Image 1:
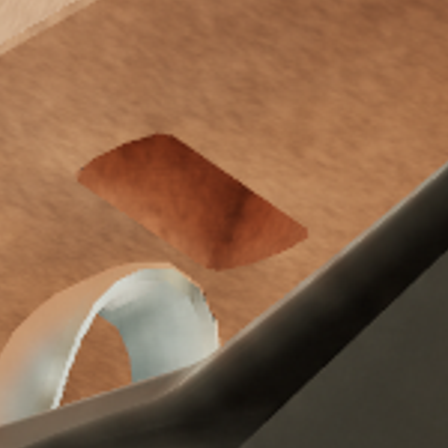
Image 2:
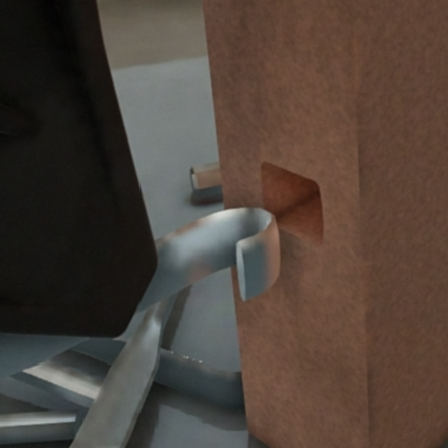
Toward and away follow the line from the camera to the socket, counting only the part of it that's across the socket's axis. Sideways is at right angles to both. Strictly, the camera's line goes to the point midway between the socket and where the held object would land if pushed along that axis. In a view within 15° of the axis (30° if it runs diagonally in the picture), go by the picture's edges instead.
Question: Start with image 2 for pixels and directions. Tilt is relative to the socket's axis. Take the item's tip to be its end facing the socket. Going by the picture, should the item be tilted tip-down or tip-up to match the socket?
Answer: tip-up

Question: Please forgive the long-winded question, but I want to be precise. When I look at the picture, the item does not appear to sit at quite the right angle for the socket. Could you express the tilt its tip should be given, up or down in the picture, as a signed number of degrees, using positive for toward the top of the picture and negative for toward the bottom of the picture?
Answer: +4°

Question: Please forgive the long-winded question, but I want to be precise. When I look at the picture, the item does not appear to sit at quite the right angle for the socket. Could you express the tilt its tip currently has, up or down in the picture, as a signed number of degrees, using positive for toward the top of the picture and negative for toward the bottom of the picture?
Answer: -4°

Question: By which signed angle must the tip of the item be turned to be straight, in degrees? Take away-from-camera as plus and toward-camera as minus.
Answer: +2°

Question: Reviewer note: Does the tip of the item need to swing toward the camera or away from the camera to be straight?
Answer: The tip needs to swing 2° away from the camera.

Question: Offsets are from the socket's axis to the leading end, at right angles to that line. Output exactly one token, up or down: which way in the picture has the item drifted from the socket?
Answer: down

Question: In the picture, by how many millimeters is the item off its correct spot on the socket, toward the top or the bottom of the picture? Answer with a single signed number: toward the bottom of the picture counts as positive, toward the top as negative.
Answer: +3.3 mm

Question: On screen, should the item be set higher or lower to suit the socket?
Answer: higher
